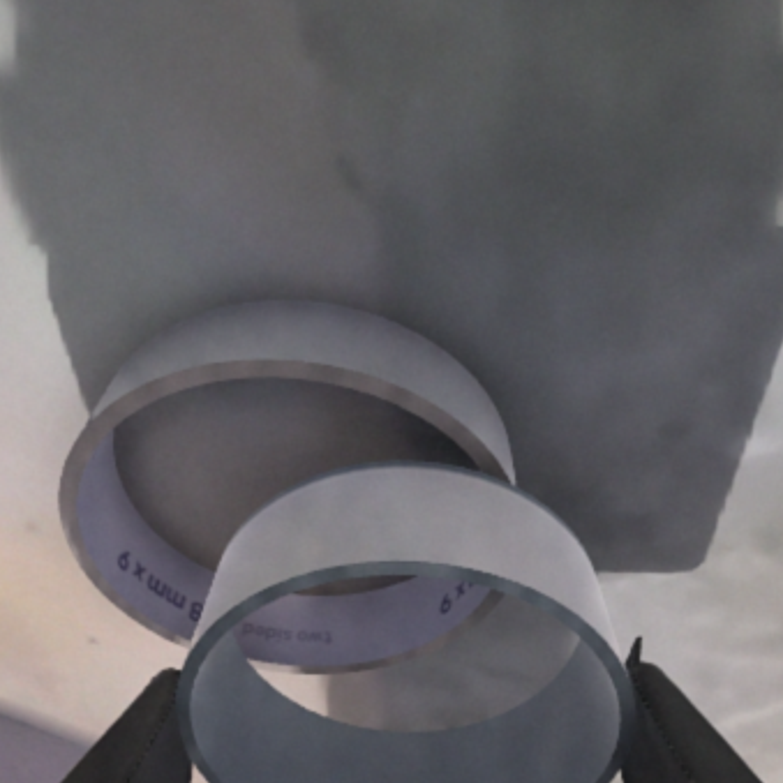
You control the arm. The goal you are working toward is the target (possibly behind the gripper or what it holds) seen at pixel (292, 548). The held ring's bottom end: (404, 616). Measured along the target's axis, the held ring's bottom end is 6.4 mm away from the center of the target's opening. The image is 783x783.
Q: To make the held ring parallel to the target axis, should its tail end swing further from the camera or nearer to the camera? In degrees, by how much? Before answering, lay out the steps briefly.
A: Leading end at (404, 616)
20 mm back along its center line: (402, 735)
If it were straight, that would be at (403, 746)
The difference has a component of 10.2 px nearer to the camera
At about 3.8 px/mm, that's 10.2 / 3.8 = 2.7 mm
Its tail end leans asin(2.7 / 20) = 8° that way, so its leading end points further from the camera
So: further, 8°
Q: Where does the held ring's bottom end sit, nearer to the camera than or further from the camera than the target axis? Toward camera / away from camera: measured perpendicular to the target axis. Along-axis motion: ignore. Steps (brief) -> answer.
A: Leading end at (404, 616), target at (292, 548)
Gap along the axis ≈ 6.4 mm
Pushed straight in, it lands at (405, 582)
Its miss has a component of 25.5 px further from the camera
Scale that way ≈ 3.97 px/mm
Offset = 25.5 / 3.97 = 6.4 mm
So: further
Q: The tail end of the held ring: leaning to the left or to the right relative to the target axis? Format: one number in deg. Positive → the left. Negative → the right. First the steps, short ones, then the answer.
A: Leading end at (404, 616)
20 mm back along its center line: (402, 735)
If it were straight, that would be at (403, 746)
The difference has a component of 2.7 px to the left
At about 7.48 px/mm, that's 2.7 / 7.48 = 0.4 mm
Its tail end leans asin(0.4 / 20) = 1° that way, so its leading end points to the right
So: +1
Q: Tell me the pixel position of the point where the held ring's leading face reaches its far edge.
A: (386, 737)
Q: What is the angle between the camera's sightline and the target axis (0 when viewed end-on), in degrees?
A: 51°
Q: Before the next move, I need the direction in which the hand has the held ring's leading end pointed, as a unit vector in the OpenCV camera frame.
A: [0.03, -0.46, 0.89]
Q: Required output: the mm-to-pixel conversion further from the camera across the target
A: 4.1
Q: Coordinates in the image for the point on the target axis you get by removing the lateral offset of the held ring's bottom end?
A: (286, 581)
